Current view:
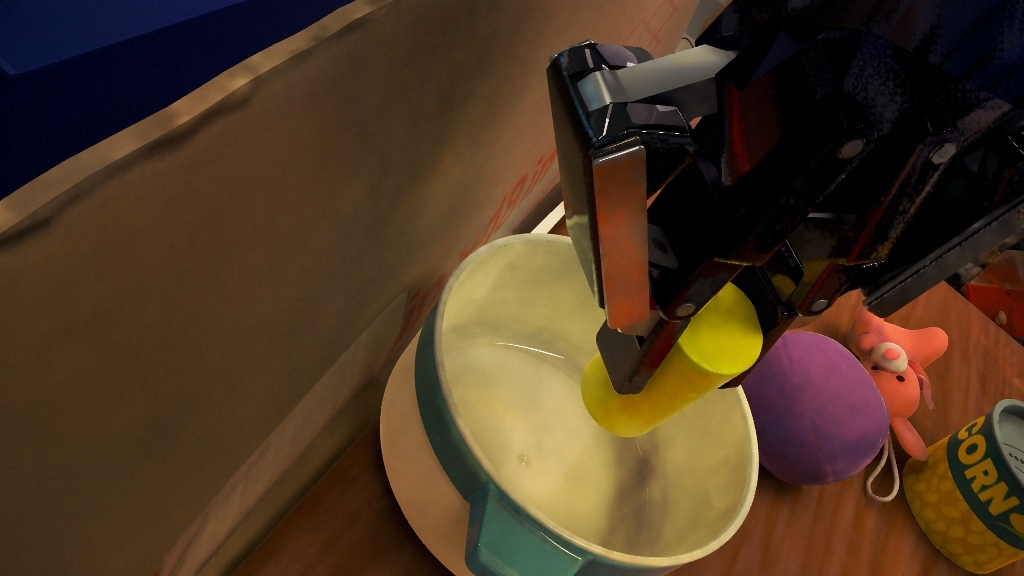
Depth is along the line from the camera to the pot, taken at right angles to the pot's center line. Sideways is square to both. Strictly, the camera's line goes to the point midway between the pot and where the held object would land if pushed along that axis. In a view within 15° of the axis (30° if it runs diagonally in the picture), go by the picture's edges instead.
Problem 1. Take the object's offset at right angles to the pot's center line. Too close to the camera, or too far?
Too close.
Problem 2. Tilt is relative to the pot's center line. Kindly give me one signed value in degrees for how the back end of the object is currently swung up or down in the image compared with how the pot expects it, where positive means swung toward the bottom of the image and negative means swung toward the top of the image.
+3°
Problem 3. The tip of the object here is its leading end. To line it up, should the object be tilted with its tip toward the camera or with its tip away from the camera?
Tilt it 15° with its tip toward the camera.
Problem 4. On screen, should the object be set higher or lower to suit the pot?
higher
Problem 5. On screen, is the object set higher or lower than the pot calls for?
lower
